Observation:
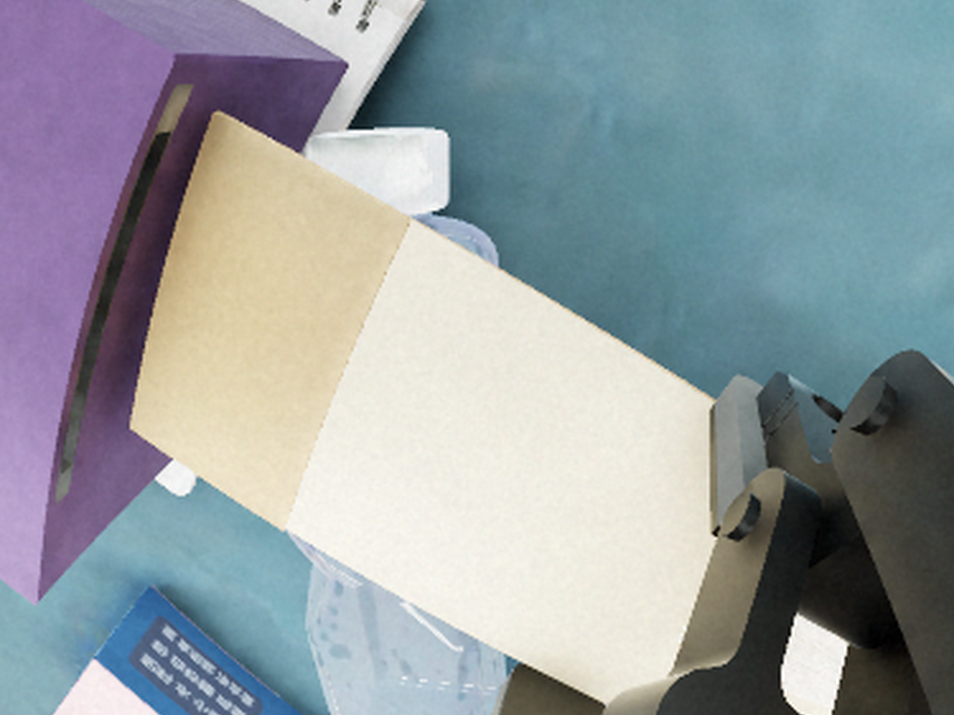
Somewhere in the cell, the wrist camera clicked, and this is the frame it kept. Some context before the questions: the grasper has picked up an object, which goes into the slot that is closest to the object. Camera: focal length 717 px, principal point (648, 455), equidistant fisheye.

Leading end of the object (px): (159, 283)
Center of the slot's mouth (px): (98, 322)
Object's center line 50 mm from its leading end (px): (371, 421)
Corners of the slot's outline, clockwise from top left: (155, 134), (171, 131), (72, 465), (59, 475)
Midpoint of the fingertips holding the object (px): (651, 574)
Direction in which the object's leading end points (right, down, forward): [-0.84, -0.51, -0.20]
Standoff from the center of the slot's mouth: 3.2 mm
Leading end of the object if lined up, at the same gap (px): (111, 331)
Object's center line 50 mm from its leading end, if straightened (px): (372, 423)
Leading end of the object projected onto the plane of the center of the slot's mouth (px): (147, 275)

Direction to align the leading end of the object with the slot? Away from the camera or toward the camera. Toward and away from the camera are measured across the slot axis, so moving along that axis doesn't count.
Toward

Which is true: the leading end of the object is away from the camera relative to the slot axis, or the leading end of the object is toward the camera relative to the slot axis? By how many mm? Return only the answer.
Away, 7.7 mm

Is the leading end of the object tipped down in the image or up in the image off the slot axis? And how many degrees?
0 deg

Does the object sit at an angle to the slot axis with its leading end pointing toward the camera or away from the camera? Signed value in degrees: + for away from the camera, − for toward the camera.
5

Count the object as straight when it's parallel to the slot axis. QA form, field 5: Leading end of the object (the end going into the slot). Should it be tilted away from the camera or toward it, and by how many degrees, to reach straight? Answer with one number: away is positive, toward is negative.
-5°

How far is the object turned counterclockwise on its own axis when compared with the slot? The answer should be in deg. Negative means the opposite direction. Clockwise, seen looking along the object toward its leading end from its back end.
3
